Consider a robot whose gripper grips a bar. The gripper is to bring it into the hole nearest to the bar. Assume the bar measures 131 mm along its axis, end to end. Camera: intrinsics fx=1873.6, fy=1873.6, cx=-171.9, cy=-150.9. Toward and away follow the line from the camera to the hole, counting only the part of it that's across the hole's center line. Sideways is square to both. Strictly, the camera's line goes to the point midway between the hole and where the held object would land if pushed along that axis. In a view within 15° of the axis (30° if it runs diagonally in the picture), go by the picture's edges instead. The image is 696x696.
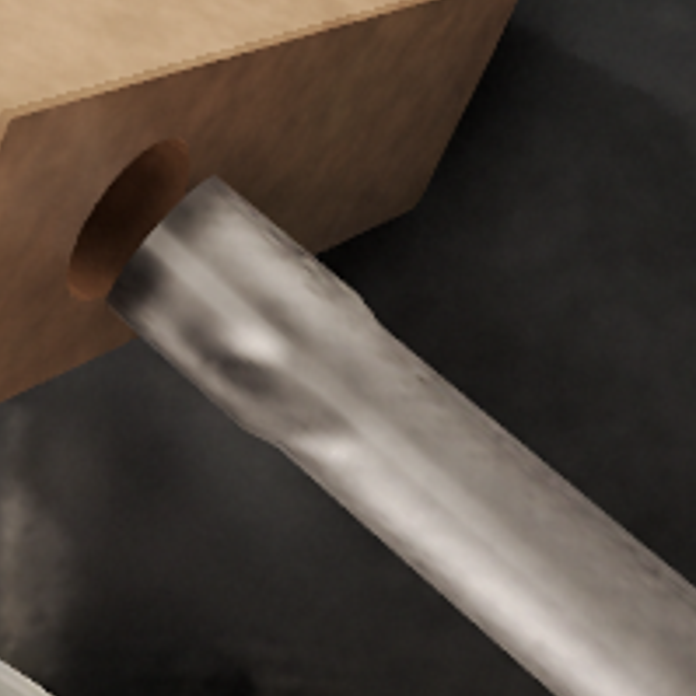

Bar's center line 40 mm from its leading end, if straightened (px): (652, 596)
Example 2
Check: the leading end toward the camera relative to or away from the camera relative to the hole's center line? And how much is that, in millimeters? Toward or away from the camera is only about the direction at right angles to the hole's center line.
Toward, 0.5 mm
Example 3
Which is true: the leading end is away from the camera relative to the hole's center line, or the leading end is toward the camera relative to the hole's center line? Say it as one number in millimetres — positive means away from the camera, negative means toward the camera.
-0.5
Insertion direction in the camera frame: [-0.68, -0.45, 0.58]
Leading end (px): (161, 242)
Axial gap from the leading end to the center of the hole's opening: 3.0 mm
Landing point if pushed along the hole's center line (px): (131, 220)
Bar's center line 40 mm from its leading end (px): (618, 638)
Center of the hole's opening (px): (132, 223)
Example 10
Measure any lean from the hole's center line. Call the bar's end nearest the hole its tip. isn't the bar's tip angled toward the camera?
yes
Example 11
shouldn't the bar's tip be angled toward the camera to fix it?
no
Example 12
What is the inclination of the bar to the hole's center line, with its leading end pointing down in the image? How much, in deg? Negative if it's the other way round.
-5
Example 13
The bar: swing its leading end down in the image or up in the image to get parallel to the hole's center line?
Down
